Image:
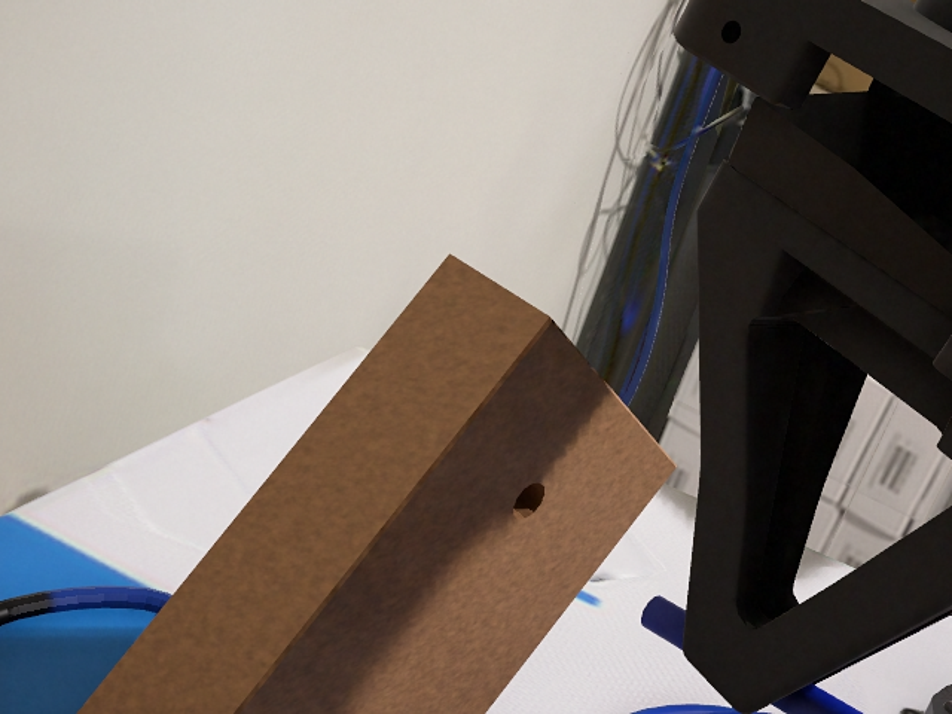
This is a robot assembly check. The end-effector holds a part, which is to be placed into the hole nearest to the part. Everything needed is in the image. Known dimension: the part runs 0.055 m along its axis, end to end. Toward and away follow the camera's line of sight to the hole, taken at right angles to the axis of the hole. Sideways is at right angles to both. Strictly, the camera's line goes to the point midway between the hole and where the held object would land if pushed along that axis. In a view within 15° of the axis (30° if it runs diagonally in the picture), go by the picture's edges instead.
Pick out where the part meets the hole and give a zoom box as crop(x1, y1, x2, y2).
crop(480, 410, 780, 710)
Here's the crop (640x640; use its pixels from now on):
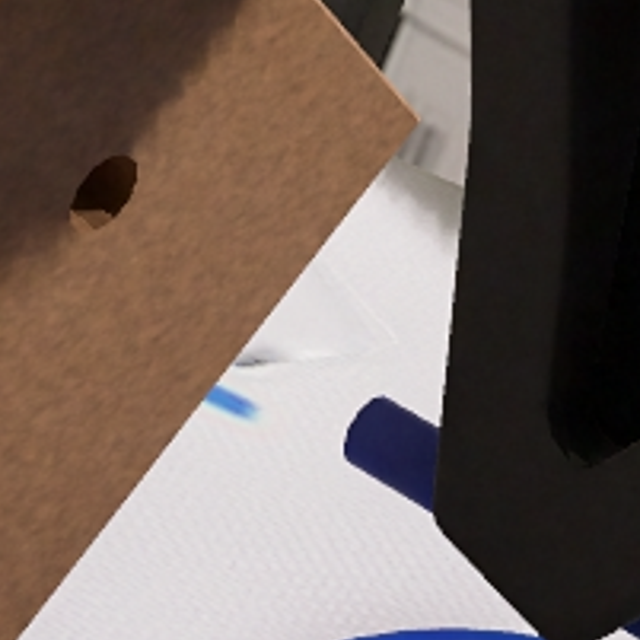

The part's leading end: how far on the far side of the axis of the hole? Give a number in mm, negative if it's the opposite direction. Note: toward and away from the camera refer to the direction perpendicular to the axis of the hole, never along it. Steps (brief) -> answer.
Leading end at (368, 430), hole at (104, 193)
Gap along the axis ≈ 33.3 mm
Pushed straight in, it lands at (87, 208)
Its miss has a component of 4.2 px to the near side
Scale that way ≈ 6.15 px/mm
Offset = 4.2 / 6.15 = 0.7 mm
Answer: -0.7

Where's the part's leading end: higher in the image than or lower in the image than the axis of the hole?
lower

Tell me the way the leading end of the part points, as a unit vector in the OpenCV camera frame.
[-0.68, -0.32, 0.66]

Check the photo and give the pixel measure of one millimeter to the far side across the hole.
6.1
